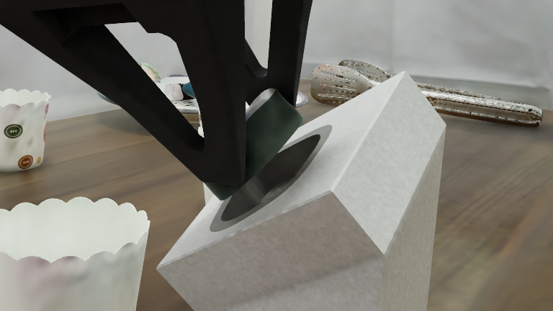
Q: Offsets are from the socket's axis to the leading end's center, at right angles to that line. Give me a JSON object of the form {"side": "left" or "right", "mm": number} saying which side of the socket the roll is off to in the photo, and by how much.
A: {"side": "right", "mm": 2}
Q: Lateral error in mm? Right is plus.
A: 2 mm
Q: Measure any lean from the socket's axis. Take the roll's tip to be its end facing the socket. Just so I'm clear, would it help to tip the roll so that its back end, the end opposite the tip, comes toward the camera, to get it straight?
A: Yes
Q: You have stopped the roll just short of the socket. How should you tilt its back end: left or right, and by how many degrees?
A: Right, 5°
